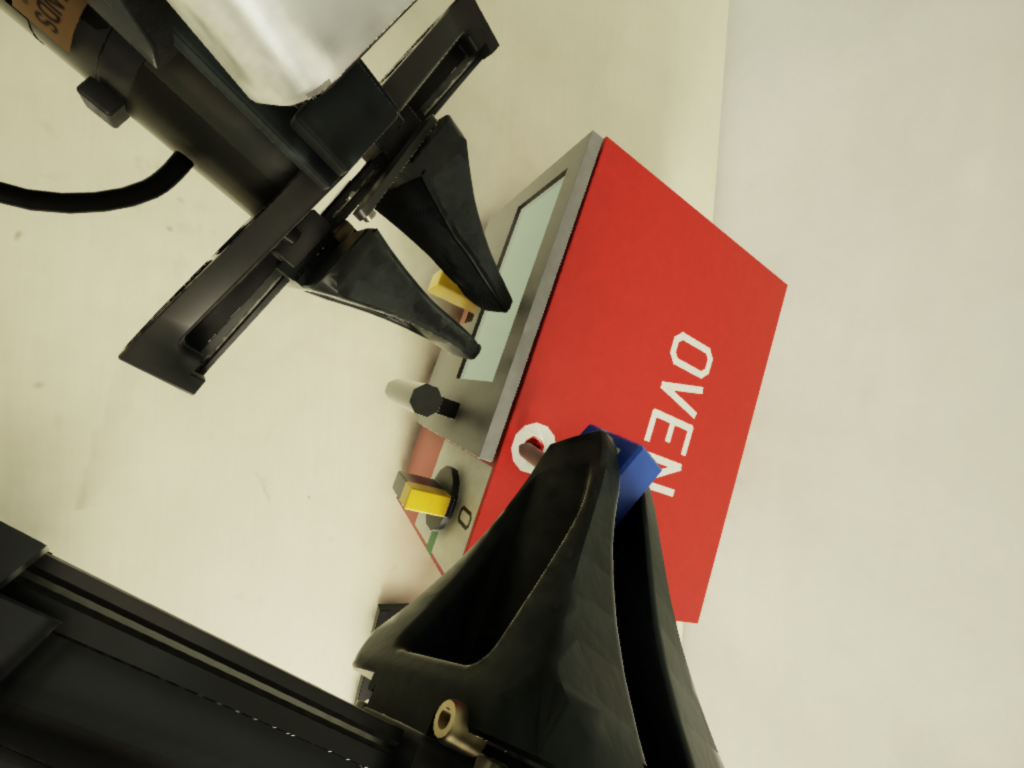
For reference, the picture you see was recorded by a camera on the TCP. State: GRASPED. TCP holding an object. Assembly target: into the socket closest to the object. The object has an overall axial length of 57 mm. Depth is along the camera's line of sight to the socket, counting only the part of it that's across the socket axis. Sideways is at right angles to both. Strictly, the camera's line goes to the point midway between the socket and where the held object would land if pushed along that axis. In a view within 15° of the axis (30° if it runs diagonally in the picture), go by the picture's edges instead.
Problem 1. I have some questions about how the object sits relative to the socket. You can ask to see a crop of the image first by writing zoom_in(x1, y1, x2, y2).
zoom_in(470, 390, 570, 490)
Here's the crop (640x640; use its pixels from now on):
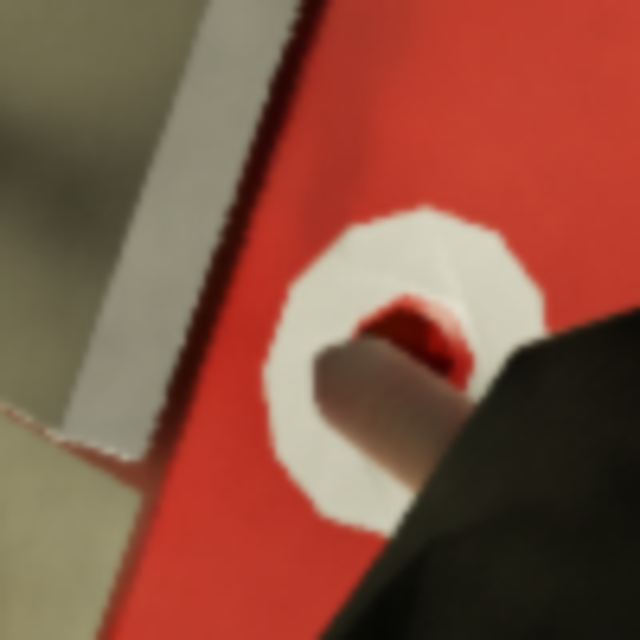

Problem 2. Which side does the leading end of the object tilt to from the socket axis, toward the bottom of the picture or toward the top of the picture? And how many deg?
7° up

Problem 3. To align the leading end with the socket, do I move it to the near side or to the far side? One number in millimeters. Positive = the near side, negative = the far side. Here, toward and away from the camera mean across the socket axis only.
-7.7

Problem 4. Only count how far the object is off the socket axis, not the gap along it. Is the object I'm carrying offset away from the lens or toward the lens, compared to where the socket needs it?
It's offset toward the lens.

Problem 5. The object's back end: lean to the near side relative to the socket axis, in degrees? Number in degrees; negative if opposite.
2

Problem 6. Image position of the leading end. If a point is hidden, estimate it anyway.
(327, 362)

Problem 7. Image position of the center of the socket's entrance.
(411, 372)

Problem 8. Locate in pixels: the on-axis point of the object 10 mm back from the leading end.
(396, 412)

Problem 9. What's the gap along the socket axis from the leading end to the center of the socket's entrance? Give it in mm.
3.1 mm

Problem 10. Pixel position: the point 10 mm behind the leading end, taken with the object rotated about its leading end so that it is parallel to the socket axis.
(409, 395)

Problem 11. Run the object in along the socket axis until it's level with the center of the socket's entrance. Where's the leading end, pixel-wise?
(303, 352)

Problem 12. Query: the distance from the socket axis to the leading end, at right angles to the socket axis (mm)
7.8
